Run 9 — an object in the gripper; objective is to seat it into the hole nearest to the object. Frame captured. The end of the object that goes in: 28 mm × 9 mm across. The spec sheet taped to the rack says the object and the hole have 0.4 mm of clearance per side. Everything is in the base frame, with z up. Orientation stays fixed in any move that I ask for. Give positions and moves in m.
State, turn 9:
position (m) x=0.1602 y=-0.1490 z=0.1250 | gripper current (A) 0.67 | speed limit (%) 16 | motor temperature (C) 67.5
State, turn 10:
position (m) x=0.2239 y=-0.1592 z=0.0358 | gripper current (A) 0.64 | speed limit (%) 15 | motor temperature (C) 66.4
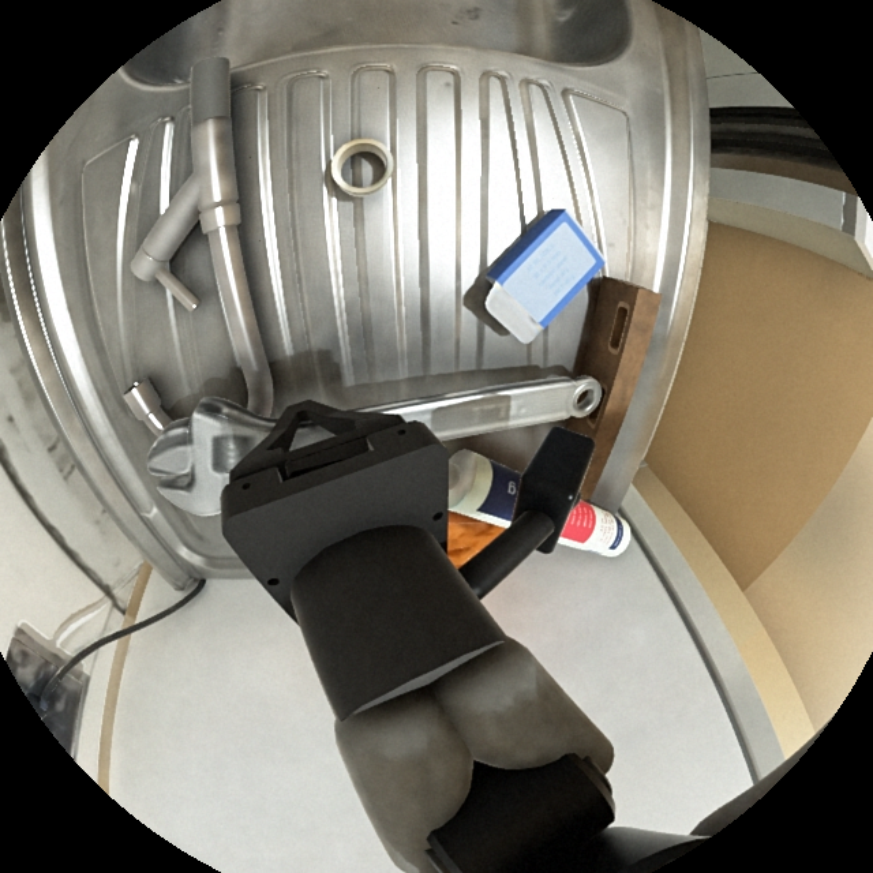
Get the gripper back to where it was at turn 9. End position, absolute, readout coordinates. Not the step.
x=0.1602 y=-0.1490 z=0.1250
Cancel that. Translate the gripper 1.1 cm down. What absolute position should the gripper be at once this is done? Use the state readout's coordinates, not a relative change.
x=0.2239 y=-0.1592 z=0.0248
